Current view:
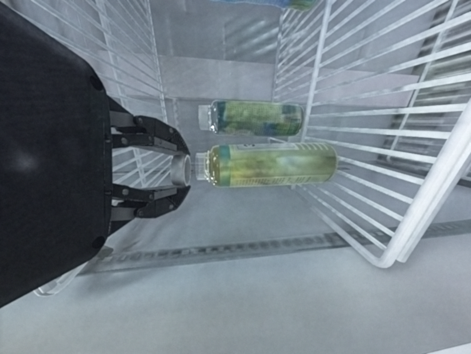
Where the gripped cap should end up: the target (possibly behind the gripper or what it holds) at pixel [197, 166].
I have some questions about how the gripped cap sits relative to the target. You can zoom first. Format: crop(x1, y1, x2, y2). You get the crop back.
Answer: crop(140, 130, 240, 230)
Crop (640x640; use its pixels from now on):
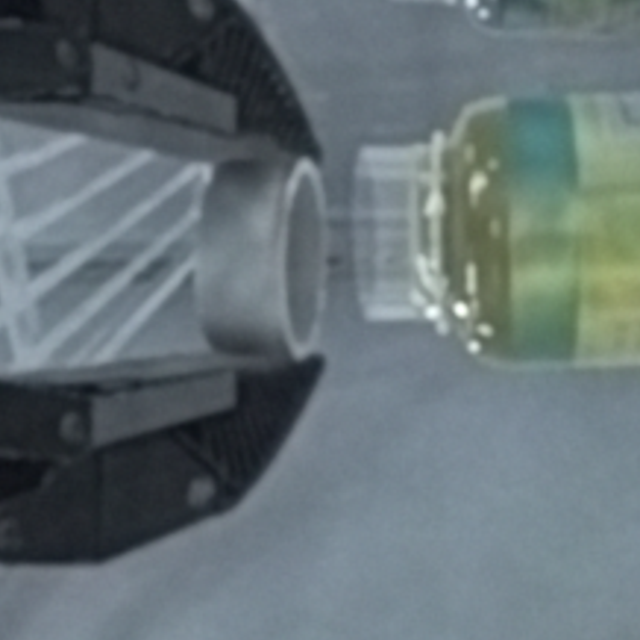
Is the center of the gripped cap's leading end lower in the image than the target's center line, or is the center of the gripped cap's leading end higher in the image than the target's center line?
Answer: lower
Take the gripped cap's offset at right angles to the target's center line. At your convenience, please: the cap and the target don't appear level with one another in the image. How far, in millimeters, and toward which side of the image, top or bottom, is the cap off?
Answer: Toward the bottom, 5 mm
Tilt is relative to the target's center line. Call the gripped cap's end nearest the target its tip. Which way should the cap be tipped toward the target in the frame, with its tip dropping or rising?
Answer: rising
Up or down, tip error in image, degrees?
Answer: Down 3.4°
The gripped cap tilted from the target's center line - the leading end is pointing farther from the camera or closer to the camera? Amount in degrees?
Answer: closer, 0.4 degrees
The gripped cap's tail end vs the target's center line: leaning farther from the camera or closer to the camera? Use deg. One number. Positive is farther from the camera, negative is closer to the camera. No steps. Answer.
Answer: +0.4
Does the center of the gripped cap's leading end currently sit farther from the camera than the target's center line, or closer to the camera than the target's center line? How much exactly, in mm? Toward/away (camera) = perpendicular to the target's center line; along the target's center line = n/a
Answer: Can't tell exactly from this view: somewhere between 3 mm closer and 15 mm farther. I'd look again from closer, or from another side.
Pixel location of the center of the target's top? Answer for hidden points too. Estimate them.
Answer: (365, 234)
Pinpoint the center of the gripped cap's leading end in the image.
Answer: (306, 259)
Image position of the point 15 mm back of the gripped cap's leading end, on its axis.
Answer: (228, 257)
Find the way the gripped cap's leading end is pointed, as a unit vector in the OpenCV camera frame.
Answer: [0.99, 0.03, 0.13]
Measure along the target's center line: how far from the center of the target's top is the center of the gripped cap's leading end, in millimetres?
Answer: 12 mm
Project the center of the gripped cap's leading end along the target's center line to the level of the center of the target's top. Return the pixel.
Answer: (368, 258)
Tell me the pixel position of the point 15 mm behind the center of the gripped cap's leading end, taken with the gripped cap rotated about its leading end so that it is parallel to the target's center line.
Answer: (228, 261)
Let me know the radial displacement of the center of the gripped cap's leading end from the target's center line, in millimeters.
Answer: 5 mm
